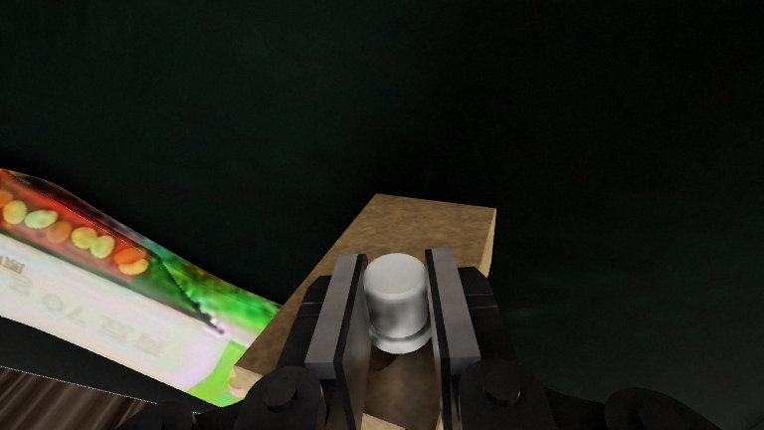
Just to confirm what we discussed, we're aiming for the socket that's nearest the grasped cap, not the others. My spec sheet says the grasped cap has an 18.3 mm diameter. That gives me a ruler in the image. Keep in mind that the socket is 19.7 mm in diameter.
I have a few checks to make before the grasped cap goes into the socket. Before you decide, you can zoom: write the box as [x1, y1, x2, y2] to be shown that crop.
[300, 200, 530, 430]
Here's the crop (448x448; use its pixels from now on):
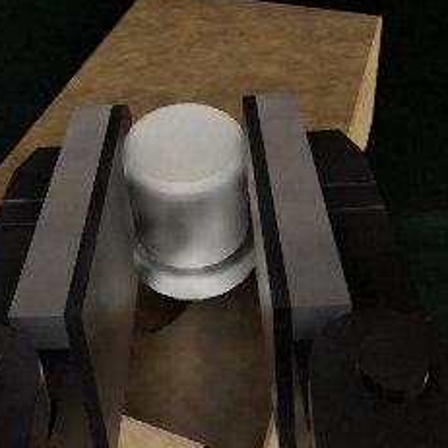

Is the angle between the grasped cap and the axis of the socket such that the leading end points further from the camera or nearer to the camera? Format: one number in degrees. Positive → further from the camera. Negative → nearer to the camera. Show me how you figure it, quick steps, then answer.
If it were straight, the grasped cap would be seen about 41° from end-on
It's seen about 38° from end-on
Its rear end leans 41 - 38 = 3° nearer to the camera, so its leading end points further from the camera
Answer: +3

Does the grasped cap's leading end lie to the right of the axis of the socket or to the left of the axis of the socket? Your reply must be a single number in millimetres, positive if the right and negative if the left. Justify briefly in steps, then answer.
Leading end at (193, 241), socket at (127, 274)
Gap along the axis ≈ 3.7 mm
Pushed straight in, it lands at (194, 259)
Its miss has a component of 68.6 px to the right
Scale that way ≈ 7.21 px/mm
Offset = 68.6 / 7.21 = 9.5 mm
Answer: +9.5

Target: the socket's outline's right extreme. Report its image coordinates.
(199, 264)

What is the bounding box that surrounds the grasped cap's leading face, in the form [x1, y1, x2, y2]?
[126, 190, 260, 301]

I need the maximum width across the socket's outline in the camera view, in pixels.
145 px

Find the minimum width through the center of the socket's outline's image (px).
117 px

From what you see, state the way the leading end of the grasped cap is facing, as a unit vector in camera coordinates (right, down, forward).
[0.09, 0.81, 0.58]

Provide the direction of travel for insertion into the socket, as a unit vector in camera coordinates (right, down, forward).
[0.08, 0.85, 0.53]

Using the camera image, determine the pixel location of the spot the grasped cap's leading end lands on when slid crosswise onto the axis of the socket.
(124, 256)
